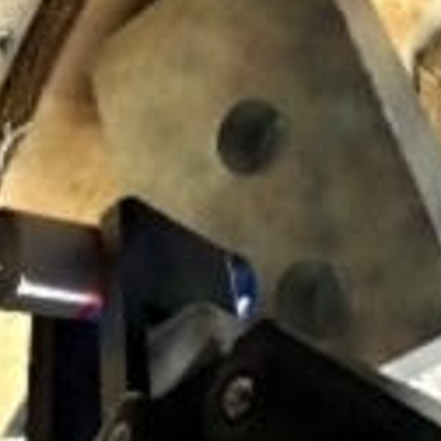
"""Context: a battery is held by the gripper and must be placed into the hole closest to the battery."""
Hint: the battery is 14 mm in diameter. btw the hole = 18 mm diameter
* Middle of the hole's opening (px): (309, 301)
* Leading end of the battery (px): (227, 291)
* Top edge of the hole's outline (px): (314, 258)
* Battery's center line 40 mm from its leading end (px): (43, 265)
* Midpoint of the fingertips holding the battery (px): (129, 267)
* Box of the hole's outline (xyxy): [273, 258, 347, 344]
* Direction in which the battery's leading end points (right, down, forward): [0.61, 0.20, 0.76]
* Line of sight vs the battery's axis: 41°
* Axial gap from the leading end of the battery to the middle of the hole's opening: 35.4 mm
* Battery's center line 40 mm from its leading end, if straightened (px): (56, 268)
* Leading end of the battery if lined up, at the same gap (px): (204, 288)
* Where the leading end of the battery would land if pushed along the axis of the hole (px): (330, 303)
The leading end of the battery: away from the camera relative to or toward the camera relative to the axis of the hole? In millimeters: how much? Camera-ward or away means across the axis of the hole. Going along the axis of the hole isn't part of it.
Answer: Toward, 5.0 mm
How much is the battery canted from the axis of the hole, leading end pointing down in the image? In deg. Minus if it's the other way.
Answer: 0
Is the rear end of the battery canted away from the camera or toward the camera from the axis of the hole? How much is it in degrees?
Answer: Away, 4°
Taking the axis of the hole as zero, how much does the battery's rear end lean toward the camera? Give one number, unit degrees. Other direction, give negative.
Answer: -4
